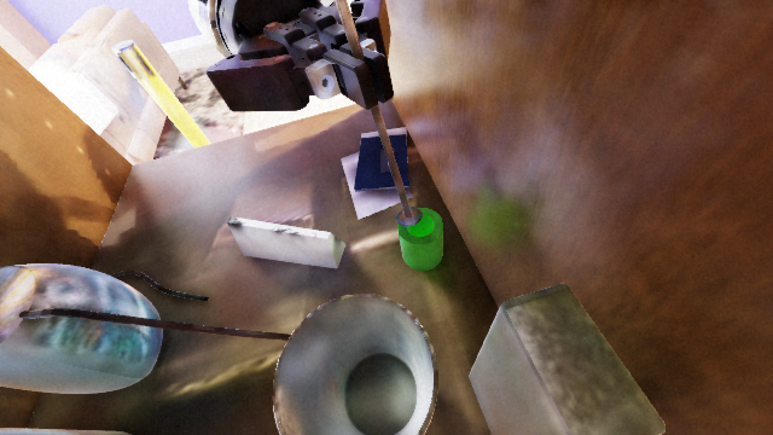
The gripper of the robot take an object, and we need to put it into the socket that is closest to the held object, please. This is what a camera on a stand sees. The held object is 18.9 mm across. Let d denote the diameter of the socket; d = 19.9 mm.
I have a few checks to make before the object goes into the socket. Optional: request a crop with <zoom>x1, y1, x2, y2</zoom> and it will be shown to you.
<zoom>350, 130, 480, 260</zoom>
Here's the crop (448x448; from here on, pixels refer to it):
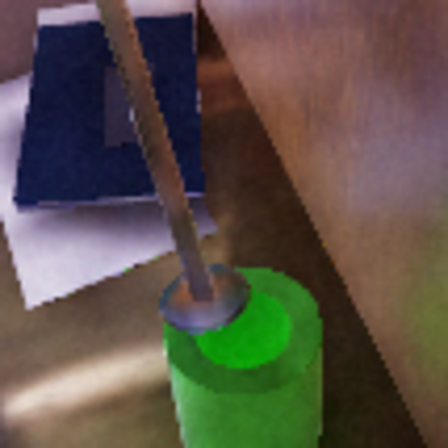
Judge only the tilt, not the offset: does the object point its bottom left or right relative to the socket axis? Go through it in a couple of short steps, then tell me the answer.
Bottom at (205, 301)
50 mm back along its center line: (142, 100)
If it were straight, that would be at (183, 126)
The difference has a component of 39.3 px left
At about 5.79 px/mm, that's 39.3 / 5.79 = 6.8 mm
Its rear end leans asin(6.8 / 50) = 8° that way, so its bottom points right
Answer: right
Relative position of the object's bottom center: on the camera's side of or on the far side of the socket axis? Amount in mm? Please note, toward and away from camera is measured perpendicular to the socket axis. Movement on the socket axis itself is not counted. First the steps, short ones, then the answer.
Bottom at (205, 301), socket at (242, 328)
Gap along the axis ≈ 4.4 mm
Pushed straight in, it lands at (207, 313)
Its miss has a component of 17.7 px away from the camera
Scale that way ≈ 3.89 px/mm
Offset = 17.7 / 3.89 = 4.6 mm
Answer: far side, 4.6 mm
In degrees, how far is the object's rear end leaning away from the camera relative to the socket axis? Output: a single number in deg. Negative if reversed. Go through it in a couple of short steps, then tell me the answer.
Bottom at (205, 301)
50 mm back along its center line: (142, 100)
If it were straight, that would be at (183, 126)
The difference has a component of 37.0 px away from the camera
At about 4.0 px/mm, that's 37.0 / 4.0 = 9.2 mm
Its rear end leans asin(9.2 / 50) = 11° that way, so its bottom points towards the camera
Answer: 11
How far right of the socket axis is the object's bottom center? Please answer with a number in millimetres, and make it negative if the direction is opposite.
-6.9
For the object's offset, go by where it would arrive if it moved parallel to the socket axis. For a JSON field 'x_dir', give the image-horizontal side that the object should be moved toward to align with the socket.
right
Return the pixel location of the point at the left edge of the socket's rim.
(194, 333)
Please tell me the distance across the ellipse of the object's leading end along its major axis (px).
91 px
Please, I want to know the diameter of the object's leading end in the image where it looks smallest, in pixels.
61 px
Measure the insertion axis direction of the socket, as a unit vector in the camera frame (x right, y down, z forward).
[0.14, 0.59, 0.79]
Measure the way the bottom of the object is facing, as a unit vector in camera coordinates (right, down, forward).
[0.27, 0.71, 0.65]
